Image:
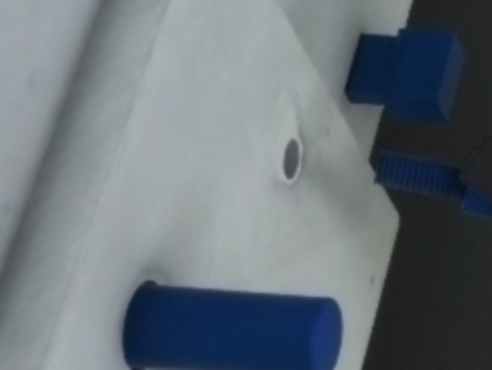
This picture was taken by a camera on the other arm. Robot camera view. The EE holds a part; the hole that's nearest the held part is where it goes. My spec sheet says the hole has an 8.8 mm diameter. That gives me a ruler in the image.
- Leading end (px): (377, 166)
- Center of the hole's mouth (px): (292, 159)
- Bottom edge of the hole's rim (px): (289, 179)
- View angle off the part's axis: 88°
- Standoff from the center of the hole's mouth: 18.9 mm
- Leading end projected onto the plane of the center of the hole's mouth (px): (294, 160)

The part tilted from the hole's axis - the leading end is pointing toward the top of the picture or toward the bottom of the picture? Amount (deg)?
7° up

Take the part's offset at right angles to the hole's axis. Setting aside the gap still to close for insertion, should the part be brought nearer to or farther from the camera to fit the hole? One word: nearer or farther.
nearer

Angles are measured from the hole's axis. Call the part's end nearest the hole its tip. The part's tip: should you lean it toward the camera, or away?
away

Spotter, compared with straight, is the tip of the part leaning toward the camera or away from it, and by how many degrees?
Toward the camera, 18°
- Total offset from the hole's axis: 1.8 mm
